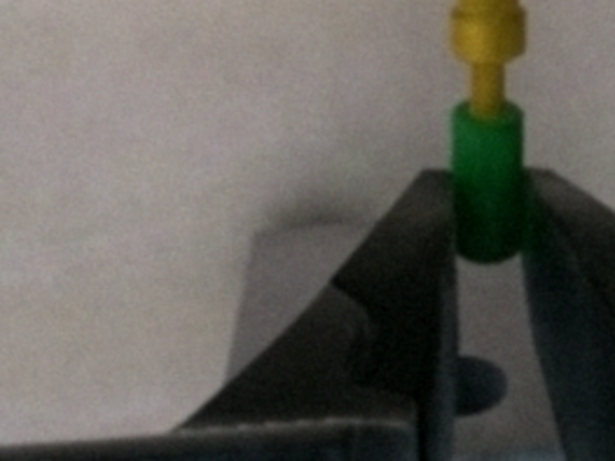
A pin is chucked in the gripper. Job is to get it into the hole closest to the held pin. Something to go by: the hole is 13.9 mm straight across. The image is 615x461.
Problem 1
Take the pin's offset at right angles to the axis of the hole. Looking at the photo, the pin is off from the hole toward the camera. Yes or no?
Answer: No

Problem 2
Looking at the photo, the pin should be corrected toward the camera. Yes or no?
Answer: Yes

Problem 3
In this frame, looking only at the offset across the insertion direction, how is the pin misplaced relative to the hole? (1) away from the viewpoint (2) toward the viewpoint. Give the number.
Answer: 1

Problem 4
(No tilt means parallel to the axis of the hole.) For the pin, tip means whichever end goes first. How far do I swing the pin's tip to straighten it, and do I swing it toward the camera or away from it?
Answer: 12°, toward the camera

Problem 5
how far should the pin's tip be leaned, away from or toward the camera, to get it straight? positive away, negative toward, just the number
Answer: -12°

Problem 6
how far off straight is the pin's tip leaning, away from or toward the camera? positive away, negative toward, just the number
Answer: +12°

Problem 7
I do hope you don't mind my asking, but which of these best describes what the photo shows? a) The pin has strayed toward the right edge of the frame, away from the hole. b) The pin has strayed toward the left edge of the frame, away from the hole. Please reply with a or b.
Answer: a
